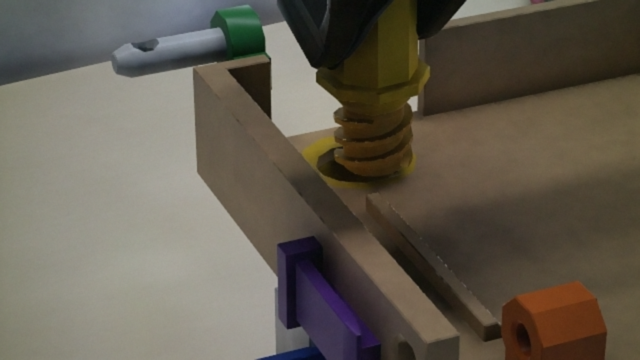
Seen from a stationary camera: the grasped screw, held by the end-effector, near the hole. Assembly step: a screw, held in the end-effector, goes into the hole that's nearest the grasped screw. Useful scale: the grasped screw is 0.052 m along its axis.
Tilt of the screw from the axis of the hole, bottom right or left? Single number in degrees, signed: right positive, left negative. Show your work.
Bottom at (373, 162)
30 mm back along its center line: (372, 45)
If it were straight, that would be at (374, 45)
The difference has a component of 1.4 px left
At about 4.45 px/mm, that's 1.4 / 4.45 = 0.3 mm
Its back end leans asin(0.3 / 30) = 1° that way, so its bottom points right
Final answer: +1

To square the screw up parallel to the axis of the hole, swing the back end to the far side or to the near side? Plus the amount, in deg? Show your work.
If it were straight, the screw would be seen about 62° from end-on
It's seen about 62° from end-on
Its back end leans 62 - 62 = 0°
Final answer: 0°

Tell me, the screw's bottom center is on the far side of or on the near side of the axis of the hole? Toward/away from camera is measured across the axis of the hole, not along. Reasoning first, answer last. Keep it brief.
Bottom at (373, 162), hole at (357, 160)
Gap along the axis ≈ 2.3 mm
Pushed straight in, it lands at (373, 171)
Its miss has a component of 10.6 px to the near side
Scale that way ≈ 2.04 px/mm
Offset = 10.6 / 2.04 = 5.2 mm
Final answer: near side

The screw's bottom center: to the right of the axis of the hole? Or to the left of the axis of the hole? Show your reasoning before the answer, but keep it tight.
Bottom at (373, 162), hole at (357, 160)
Gap along the axis ≈ 2.3 mm
Pushed straight in, it lands at (373, 171)
Its miss has a component of 15.4 px right
Scale that way ≈ 4.27 px/mm
Offset = 15.4 / 4.27 = 3.6 mm
Final answer: right
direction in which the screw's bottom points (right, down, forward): [0.02, 0.88, 0.48]
